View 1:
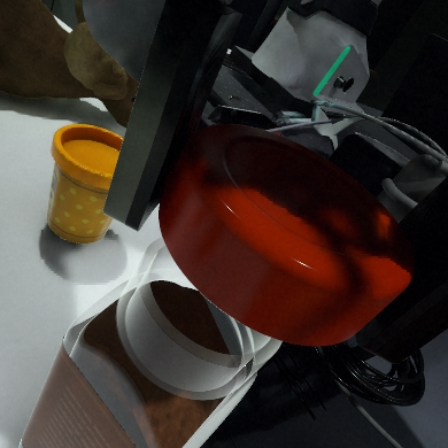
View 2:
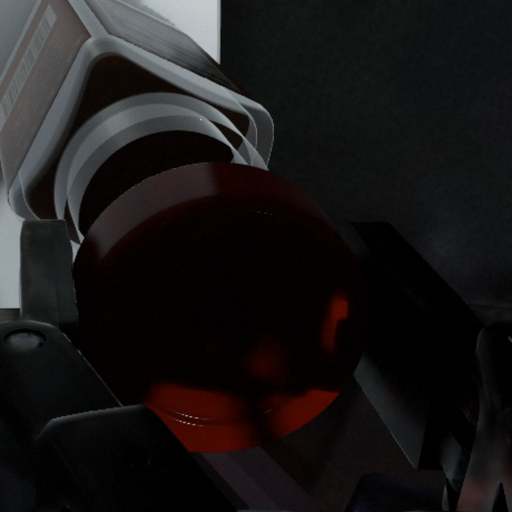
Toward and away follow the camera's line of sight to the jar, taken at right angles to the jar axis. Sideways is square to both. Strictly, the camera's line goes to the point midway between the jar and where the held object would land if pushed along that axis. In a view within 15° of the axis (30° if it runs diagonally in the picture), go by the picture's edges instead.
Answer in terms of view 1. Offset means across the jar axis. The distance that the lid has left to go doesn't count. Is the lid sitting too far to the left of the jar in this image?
No

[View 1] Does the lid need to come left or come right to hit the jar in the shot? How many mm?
Left, 3 mm

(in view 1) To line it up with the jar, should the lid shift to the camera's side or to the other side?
the other side

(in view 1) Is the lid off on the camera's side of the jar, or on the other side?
the camera's side

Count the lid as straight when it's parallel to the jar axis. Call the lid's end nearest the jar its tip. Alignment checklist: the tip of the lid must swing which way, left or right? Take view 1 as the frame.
left

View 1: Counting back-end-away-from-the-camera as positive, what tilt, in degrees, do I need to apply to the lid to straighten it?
2 degrees
